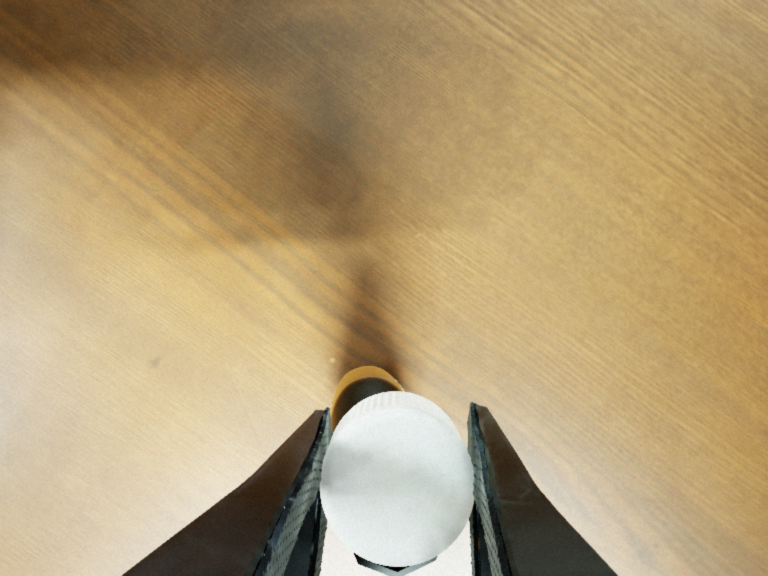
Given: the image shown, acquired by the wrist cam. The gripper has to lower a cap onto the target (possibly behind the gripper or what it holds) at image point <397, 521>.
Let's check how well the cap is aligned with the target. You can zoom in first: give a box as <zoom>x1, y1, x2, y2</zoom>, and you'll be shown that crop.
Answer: <zoom>240, 246, 570, 576</zoom>
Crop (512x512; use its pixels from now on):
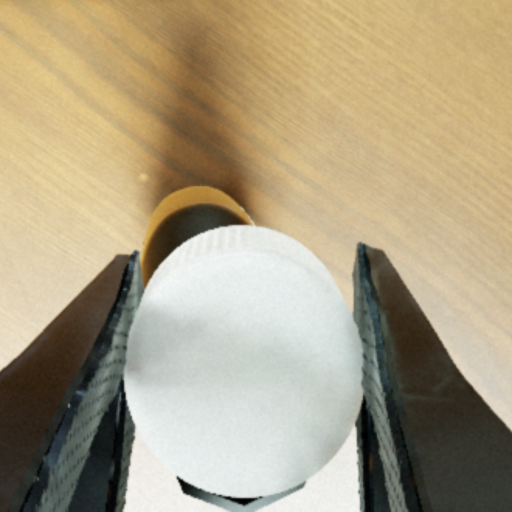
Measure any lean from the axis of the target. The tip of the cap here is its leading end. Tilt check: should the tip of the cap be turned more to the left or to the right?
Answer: left
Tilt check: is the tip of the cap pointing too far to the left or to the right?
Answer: right
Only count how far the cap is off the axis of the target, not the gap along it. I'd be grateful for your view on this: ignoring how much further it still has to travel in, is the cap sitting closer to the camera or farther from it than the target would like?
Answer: closer
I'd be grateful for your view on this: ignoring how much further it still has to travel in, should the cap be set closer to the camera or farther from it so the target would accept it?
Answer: farther
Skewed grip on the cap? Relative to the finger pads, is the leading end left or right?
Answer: Left
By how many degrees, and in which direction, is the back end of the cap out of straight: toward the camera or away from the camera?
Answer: 2°, toward the camera
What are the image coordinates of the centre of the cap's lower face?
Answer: (242, 332)
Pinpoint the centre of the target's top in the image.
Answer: (244, 427)
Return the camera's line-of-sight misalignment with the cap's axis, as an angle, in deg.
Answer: 16°
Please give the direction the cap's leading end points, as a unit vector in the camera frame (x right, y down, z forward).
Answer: [0.01, 0.09, 1.00]
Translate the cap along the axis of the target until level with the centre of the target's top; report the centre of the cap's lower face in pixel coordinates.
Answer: (239, 324)
